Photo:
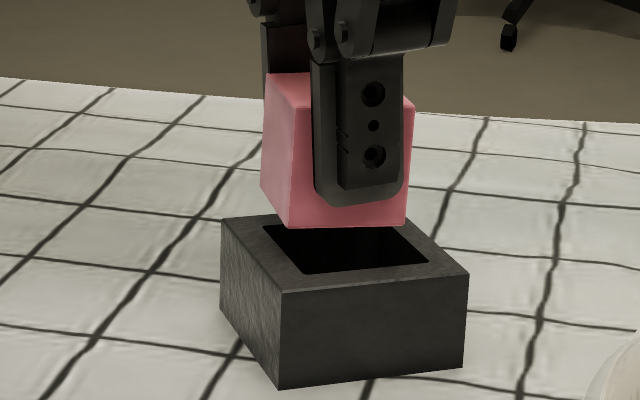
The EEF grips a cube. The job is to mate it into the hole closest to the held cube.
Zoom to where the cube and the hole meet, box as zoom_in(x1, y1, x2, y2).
zoom_in(240, 80, 560, 400)
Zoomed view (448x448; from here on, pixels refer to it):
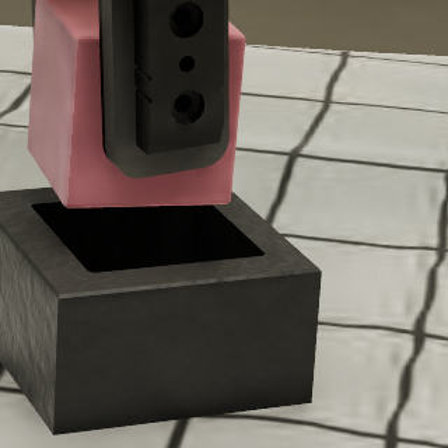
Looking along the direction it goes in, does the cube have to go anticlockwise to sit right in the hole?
Yes
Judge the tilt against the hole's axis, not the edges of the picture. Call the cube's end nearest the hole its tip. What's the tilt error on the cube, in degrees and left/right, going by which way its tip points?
2° left
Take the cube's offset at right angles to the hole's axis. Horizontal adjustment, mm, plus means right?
4.1 mm
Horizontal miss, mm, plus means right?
-4.1 mm
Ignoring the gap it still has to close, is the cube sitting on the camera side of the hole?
No
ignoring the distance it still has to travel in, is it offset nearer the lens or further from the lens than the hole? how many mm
further from the lens, 2.2 mm
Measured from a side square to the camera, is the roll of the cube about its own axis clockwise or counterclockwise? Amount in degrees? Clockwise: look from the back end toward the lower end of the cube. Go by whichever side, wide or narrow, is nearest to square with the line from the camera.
Counterclockwise, 16°
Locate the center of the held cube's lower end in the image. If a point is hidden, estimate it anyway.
(126, 177)
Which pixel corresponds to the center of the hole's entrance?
(145, 229)
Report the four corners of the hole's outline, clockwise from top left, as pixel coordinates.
(29, 204), (196, 189), (267, 255), (89, 273)
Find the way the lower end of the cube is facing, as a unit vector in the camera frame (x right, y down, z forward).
[-0.07, 0.94, 0.33]
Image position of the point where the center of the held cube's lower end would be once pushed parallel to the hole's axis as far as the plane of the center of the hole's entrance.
(124, 224)
